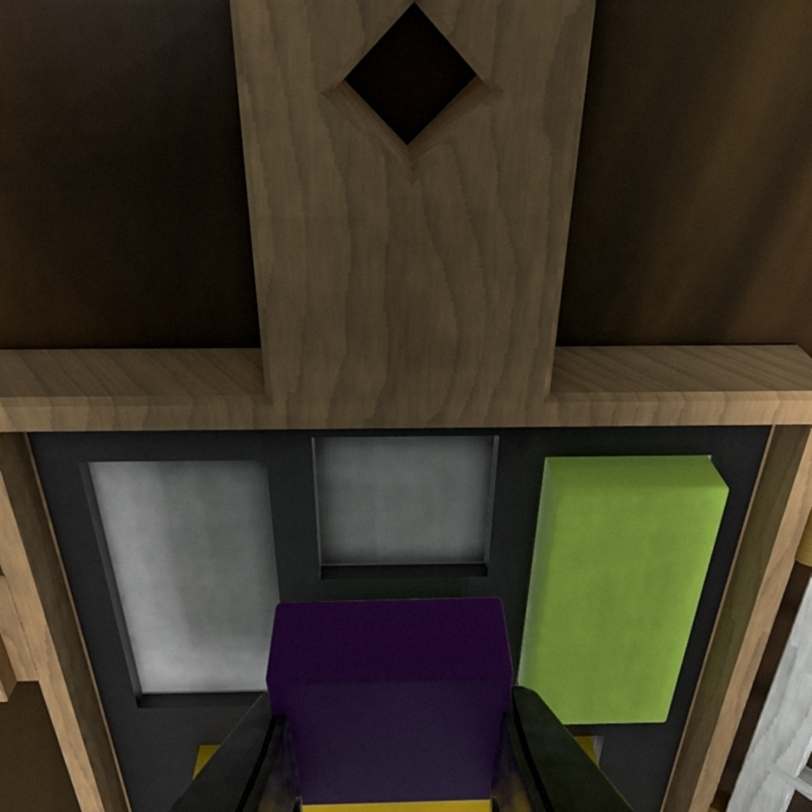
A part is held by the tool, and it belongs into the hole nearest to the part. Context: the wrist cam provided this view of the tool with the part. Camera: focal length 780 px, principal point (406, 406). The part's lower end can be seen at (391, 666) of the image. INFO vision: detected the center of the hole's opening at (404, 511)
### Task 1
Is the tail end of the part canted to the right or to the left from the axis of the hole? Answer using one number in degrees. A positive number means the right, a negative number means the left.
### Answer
-1
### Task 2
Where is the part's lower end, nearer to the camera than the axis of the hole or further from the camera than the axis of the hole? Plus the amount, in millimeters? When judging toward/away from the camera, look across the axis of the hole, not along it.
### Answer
Nearer, 0.6 mm
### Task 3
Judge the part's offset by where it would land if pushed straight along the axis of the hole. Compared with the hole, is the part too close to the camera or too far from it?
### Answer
Too close
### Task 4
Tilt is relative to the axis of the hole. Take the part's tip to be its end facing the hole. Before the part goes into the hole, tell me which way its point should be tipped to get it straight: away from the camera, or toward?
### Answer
Away
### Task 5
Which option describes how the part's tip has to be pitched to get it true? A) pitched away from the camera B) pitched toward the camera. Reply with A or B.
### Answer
A
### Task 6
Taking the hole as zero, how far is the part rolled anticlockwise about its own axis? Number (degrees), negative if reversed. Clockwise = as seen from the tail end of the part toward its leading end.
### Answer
1
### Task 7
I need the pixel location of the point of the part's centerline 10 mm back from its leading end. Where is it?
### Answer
(392, 738)
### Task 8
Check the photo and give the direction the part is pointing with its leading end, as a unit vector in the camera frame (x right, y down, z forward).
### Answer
[-0.02, -0.59, 0.81]
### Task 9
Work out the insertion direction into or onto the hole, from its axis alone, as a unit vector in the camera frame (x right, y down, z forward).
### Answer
[-0.03, -0.50, 0.86]
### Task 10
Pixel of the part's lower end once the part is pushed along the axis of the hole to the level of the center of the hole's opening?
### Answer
(387, 509)
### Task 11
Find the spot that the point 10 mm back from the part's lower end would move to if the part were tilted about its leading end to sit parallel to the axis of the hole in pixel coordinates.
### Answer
(392, 732)
